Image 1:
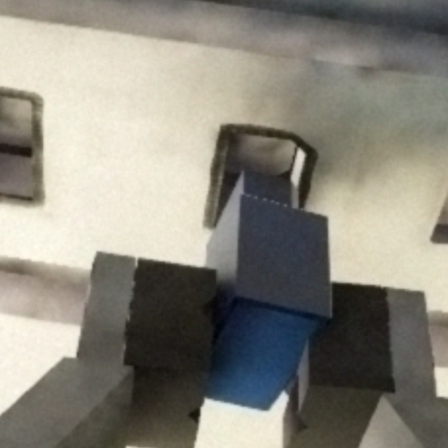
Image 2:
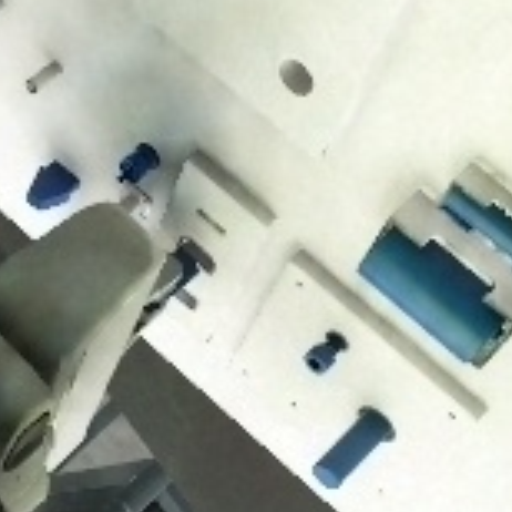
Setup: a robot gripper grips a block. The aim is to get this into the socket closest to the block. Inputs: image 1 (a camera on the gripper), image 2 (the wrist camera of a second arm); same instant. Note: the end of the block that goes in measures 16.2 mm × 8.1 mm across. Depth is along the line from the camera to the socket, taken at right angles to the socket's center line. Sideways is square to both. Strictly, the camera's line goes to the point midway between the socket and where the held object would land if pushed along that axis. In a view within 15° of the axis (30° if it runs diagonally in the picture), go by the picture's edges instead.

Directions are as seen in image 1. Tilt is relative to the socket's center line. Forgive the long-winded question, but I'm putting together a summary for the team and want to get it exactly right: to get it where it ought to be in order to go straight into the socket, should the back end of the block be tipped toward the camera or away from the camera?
Away
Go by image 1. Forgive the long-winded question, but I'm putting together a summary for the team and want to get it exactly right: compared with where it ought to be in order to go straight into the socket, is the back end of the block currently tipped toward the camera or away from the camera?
Toward
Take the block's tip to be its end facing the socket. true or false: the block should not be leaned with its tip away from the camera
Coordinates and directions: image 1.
true
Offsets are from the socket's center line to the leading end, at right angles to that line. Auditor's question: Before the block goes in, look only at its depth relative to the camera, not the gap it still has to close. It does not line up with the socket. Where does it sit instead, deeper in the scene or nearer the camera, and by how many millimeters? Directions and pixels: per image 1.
Nearer the camera, 1 mm
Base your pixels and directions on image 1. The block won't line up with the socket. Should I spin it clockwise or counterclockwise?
Spin it 12° counterclockwise.
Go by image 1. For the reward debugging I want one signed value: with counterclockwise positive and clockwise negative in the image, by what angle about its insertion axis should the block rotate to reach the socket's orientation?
12°
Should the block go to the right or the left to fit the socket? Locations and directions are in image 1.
It should go to the right.
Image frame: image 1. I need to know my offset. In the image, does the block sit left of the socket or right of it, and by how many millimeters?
Left of it, 1 mm
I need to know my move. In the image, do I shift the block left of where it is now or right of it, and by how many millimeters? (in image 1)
Right of it, 1 mm
